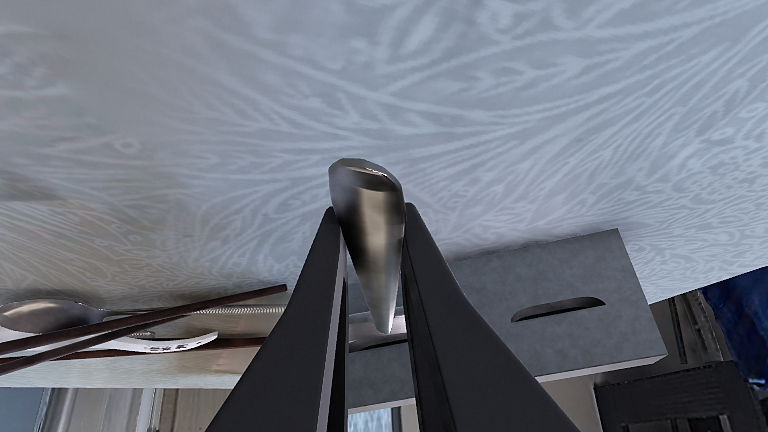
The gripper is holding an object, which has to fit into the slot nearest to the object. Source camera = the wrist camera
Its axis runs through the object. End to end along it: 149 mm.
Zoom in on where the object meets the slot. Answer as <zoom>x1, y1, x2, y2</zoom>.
<zoom>100, 42, 490, 432</zoom>
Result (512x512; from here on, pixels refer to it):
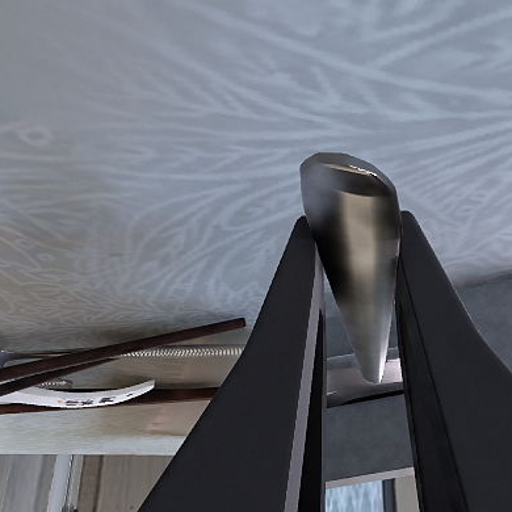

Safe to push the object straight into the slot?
No. Tilt the object's back end 12° left and 4° toward the top of the picture, pivoting on its leading end. Then guide it straight in.

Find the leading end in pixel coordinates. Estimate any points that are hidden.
(371, 385)

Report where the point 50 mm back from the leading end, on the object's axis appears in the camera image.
(368, 358)

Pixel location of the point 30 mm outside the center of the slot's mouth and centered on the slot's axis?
(352, 372)

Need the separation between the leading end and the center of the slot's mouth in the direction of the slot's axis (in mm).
7.2 mm

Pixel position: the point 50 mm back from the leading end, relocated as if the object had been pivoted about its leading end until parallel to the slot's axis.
(330, 348)

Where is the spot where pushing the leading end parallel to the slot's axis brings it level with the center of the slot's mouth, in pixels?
(375, 389)
